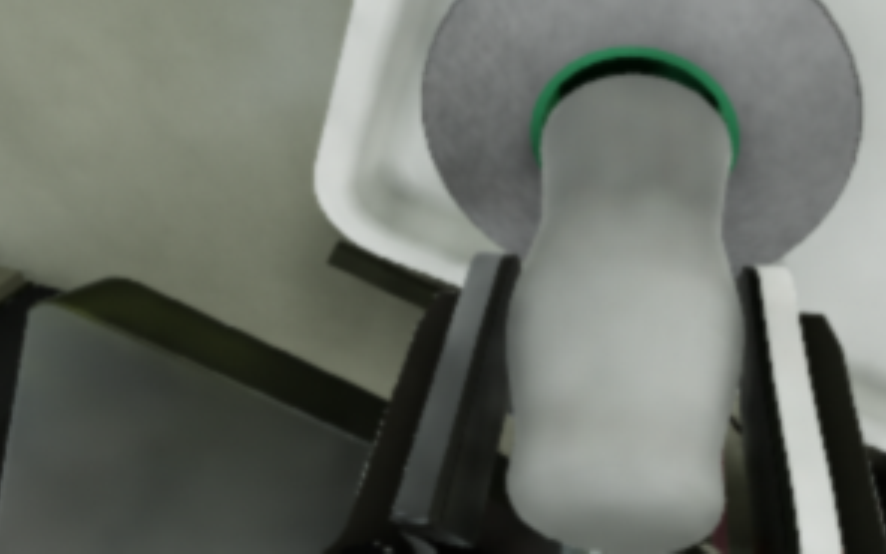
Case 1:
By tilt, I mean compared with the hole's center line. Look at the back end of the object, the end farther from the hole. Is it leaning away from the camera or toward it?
Away
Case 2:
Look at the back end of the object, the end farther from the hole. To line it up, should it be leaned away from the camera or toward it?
Toward it
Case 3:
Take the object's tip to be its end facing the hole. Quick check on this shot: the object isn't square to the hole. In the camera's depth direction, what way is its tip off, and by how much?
Toward the camera, 6°
